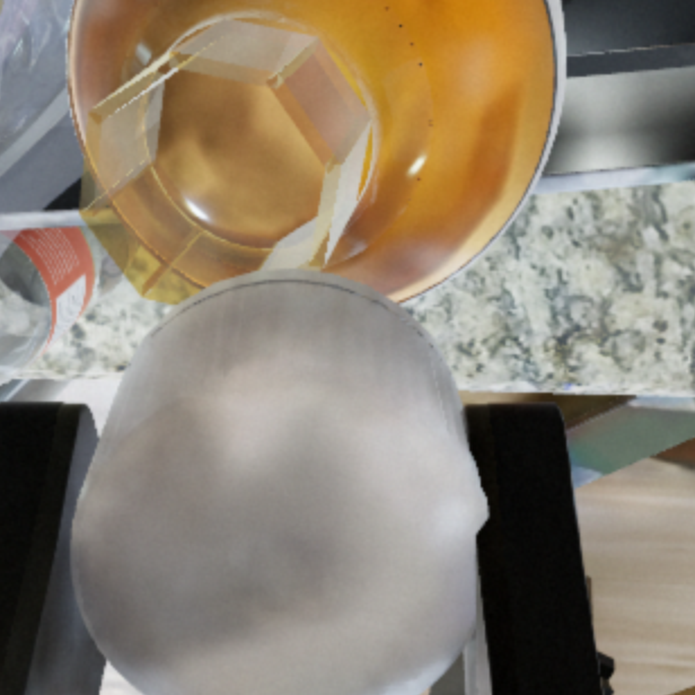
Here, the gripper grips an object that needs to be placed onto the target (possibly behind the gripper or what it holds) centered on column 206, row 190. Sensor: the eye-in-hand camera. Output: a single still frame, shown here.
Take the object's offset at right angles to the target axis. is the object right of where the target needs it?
yes
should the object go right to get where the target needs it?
no
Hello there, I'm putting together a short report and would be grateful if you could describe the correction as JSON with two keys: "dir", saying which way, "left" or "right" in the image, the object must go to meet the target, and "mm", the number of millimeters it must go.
{"dir": "left", "mm": 10.1}
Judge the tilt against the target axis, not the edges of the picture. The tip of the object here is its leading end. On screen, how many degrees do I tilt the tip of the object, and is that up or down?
2°, up
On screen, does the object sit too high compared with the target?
No
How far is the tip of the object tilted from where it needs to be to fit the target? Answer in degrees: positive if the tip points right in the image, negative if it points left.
-10°
